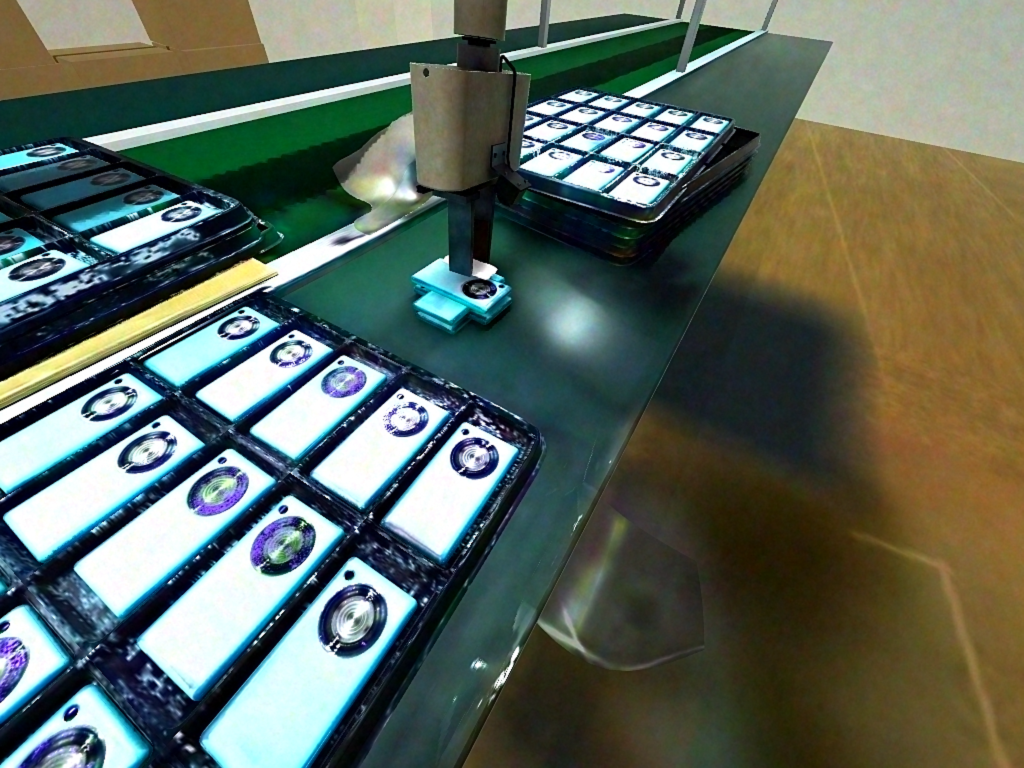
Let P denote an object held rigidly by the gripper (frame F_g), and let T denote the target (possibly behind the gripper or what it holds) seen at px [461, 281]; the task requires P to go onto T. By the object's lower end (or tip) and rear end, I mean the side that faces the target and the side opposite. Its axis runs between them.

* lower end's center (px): (469, 266)
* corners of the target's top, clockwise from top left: (410, 275), (440, 256), (511, 286), (484, 309)
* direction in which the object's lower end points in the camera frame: [-0.19, 0.73, 0.65]
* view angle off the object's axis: 64°
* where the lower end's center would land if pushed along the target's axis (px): (470, 275)
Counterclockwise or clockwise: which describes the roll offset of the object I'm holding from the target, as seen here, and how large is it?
Counterclockwise, 6°.
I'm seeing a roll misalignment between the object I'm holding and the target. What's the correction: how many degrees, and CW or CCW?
6° CW
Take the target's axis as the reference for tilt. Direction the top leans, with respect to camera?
Away from the camera.
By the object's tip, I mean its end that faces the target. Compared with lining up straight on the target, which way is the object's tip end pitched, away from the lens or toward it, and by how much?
Toward the lens, 5°
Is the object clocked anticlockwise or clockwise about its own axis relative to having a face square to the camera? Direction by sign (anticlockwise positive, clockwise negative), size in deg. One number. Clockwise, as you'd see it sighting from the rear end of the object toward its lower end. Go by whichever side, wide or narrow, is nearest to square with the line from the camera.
-27
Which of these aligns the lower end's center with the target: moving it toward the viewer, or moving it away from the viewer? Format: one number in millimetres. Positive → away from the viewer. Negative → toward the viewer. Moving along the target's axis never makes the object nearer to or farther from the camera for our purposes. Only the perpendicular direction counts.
-11.7
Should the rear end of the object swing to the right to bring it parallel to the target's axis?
no
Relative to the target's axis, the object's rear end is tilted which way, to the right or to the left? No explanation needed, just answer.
right
